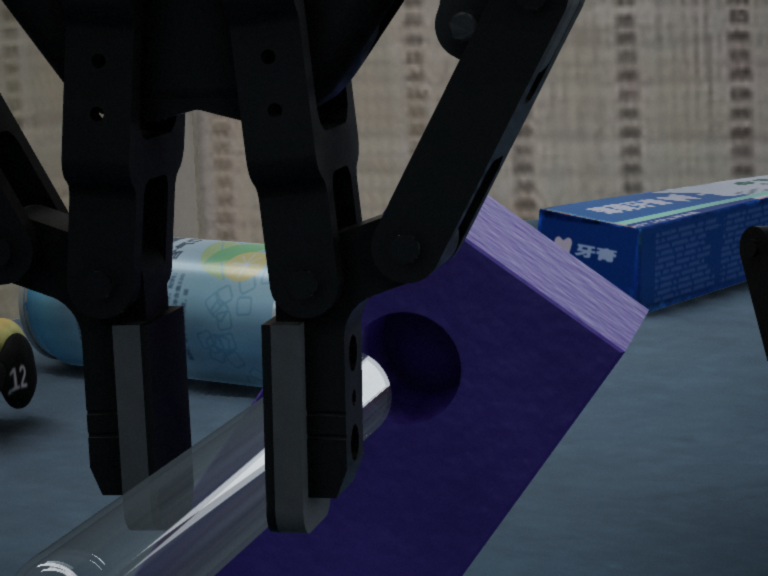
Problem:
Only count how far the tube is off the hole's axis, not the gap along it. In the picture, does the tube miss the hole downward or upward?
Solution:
It misses downward in the picture.

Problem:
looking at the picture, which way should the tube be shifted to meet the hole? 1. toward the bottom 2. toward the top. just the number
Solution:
2

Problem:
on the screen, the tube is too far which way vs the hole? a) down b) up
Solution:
a

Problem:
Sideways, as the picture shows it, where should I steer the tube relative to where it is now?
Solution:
Further right

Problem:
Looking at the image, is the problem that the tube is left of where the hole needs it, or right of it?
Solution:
It's left of it.

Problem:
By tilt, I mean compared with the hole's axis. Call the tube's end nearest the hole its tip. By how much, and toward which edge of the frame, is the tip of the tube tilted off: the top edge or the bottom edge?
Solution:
1.6° toward the bottom edge

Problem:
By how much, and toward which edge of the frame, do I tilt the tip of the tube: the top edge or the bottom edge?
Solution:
1.6° toward the top edge

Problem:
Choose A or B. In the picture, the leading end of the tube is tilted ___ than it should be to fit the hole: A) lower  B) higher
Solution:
A
